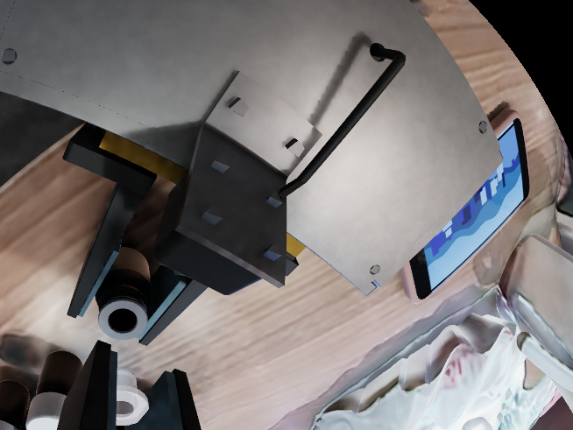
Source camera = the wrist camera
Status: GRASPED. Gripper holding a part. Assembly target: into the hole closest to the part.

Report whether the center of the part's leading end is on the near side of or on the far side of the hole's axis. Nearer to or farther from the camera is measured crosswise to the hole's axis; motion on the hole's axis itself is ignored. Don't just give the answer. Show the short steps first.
Leading end at (121, 380), hole at (122, 321)
Gap along the axis ≈ 25.8 mm
Pushed straight in, it lands at (122, 333)
Its miss has a component of 12.5 px to the far side
Scale that way ≈ 2.08 px/mm
Offset = 12.5 / 2.08 = 6.0 mm
So: Far side
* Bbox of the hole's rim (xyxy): [108, 309, 137, 332]
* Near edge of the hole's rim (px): (123, 309)
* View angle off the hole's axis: 35 degrees
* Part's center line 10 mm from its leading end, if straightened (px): (120, 403)
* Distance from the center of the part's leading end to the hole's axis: 6.0 mm
